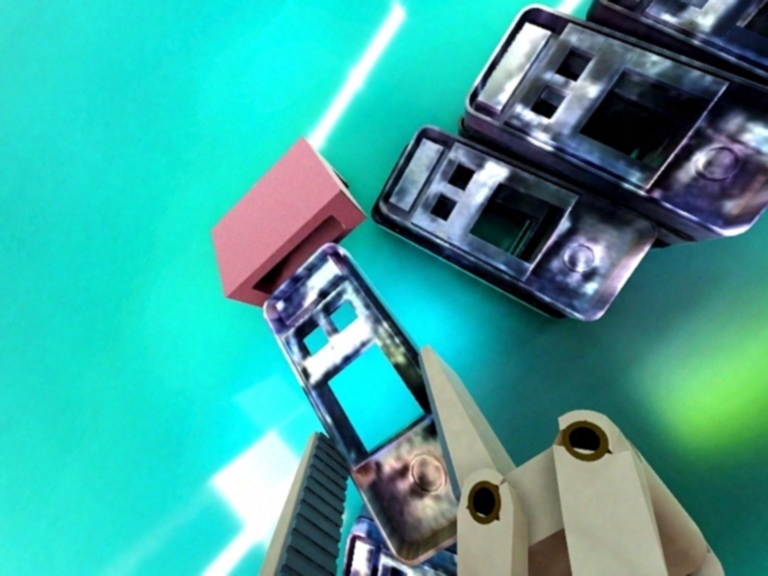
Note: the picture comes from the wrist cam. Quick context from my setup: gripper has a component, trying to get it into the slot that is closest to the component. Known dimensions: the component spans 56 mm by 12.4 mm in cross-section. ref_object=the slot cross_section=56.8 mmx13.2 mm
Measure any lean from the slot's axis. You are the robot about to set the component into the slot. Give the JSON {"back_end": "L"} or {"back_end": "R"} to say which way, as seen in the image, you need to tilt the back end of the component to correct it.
{"back_end": "L"}

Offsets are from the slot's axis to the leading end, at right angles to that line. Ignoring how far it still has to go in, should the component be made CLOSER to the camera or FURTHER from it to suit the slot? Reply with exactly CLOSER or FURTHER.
CLOSER

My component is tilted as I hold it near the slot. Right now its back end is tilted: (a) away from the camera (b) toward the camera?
a

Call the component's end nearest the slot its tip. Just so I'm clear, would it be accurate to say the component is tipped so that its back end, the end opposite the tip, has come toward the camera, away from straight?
No
